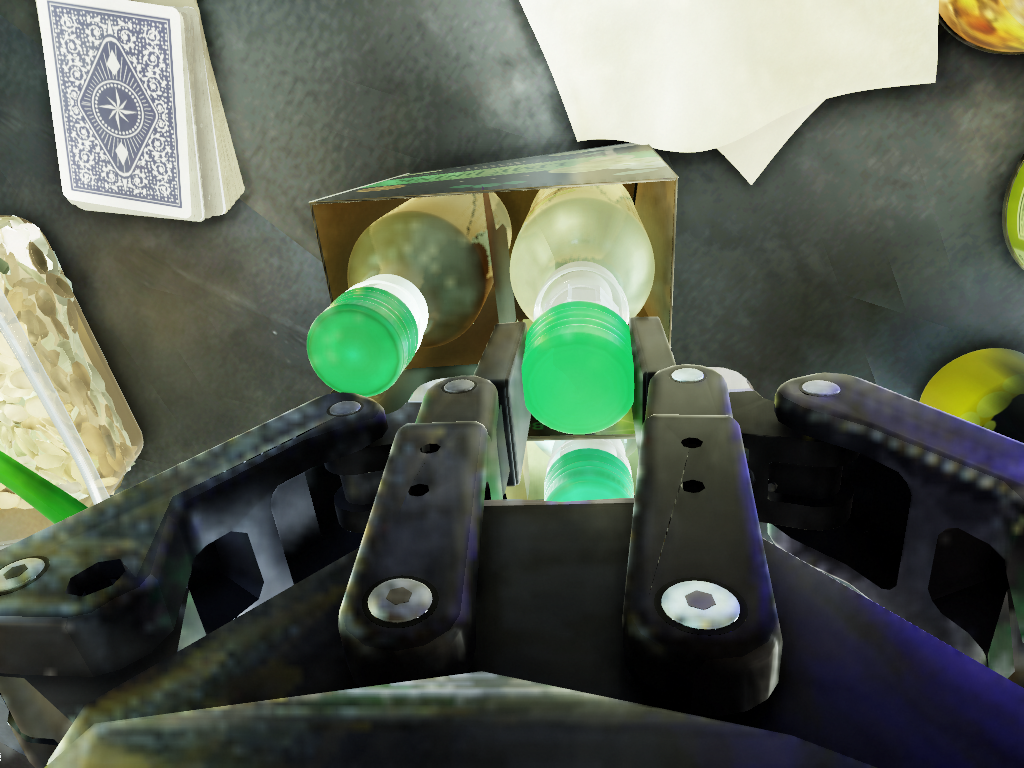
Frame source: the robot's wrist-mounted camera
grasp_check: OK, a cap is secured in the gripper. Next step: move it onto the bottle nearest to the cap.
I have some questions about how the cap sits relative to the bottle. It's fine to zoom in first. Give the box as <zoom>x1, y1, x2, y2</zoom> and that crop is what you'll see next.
<zoom>500, 280, 650, 430</zoom>
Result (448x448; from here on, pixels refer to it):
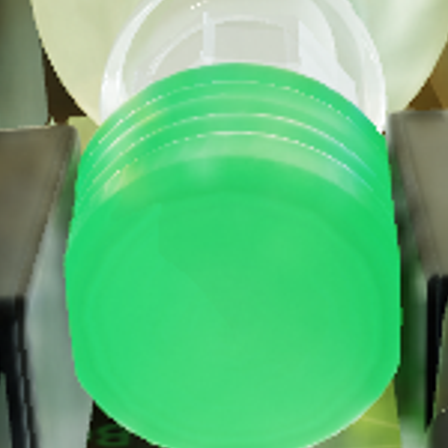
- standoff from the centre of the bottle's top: 8 mm
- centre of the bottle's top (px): [240, 172]
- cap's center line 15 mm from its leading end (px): [232, 303]
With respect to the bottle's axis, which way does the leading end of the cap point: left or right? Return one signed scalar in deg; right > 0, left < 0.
1
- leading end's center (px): [237, 203]
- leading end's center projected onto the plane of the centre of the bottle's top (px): [237, 170]
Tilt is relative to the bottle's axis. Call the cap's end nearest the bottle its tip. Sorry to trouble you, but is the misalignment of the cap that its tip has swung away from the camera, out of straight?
No
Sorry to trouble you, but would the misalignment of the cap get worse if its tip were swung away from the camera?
No
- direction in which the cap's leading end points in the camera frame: [0.11, -0.52, 0.85]
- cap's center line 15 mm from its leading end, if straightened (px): [236, 277]
